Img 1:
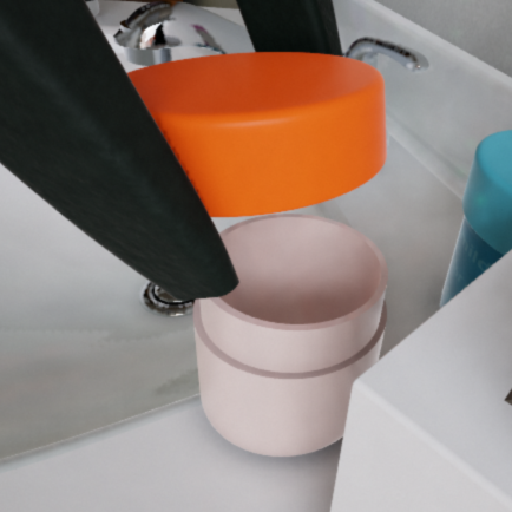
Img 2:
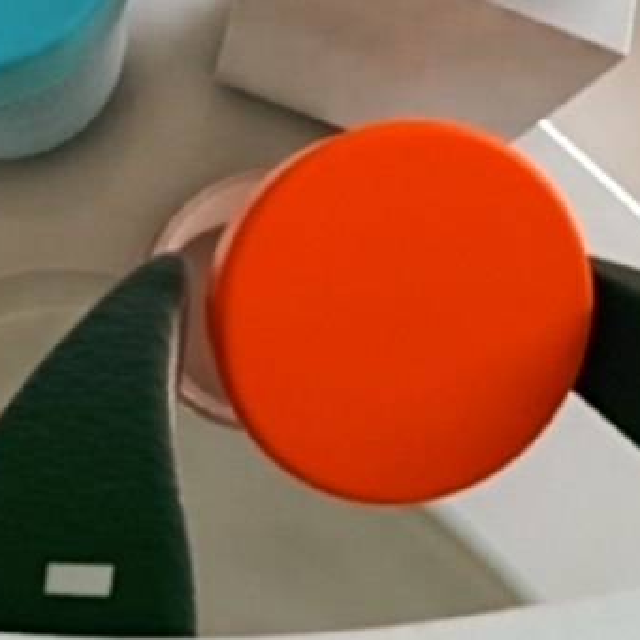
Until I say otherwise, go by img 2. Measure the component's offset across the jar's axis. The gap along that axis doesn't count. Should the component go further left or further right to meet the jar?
left

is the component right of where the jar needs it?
yes

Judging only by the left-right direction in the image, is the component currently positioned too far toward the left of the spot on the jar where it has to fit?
No

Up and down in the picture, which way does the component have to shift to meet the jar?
Up

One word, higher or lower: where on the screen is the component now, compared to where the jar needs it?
lower

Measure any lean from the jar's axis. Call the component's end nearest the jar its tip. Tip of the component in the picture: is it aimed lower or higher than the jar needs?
higher
